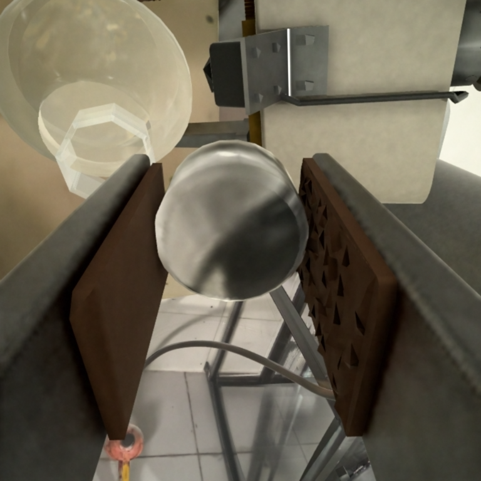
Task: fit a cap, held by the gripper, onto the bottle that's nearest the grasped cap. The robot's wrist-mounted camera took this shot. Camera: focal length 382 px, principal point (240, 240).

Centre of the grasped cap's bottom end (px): (231, 203)
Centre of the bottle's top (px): (108, 164)
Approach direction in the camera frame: [-0.25, -0.48, 0.84]
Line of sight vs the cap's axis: 22 deg
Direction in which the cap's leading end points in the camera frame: [-0.02, -0.47, 0.88]
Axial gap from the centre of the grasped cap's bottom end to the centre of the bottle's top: 20.0 mm
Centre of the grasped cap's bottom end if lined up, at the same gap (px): (104, 192)
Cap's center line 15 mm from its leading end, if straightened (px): (249, 232)
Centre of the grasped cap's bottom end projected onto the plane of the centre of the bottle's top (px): (215, 175)

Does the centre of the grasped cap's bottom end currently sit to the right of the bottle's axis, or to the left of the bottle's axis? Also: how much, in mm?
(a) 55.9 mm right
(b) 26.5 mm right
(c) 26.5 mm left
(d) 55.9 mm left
b

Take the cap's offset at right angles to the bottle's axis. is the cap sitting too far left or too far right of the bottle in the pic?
too far right

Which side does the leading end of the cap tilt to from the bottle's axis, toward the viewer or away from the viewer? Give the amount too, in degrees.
4 deg away

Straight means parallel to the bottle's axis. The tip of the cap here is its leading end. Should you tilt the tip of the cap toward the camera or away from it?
toward

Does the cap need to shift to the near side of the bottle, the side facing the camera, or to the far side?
near

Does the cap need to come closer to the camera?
Yes.

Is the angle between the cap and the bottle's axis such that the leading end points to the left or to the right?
Right
